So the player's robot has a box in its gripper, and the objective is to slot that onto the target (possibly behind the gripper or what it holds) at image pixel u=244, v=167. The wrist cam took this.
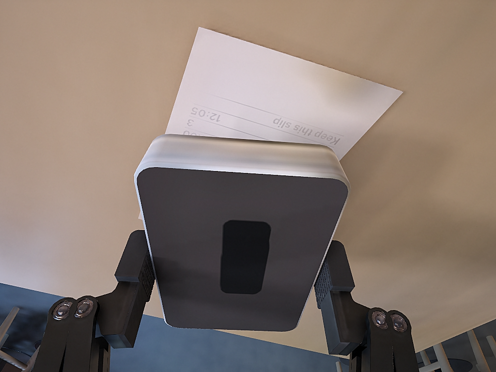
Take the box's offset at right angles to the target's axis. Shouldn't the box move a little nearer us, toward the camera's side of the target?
Yes

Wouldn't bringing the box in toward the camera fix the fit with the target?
Yes

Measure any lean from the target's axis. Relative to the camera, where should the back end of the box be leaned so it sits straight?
Away from the camera

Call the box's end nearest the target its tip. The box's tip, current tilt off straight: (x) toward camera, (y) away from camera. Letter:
y

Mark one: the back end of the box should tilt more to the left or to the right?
left

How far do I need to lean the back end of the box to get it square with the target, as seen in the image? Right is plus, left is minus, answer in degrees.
-2°

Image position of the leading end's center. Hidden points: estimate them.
[237, 235]

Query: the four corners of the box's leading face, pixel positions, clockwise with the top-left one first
[148, 130], [340, 144], [291, 297], [173, 293]

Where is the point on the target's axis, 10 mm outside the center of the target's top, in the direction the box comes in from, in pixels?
[243, 180]

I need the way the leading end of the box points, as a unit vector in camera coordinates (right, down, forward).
[0.00, -0.61, 0.79]

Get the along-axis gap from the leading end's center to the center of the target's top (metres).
0.0386 m

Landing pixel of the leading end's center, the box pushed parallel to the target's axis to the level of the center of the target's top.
[242, 177]
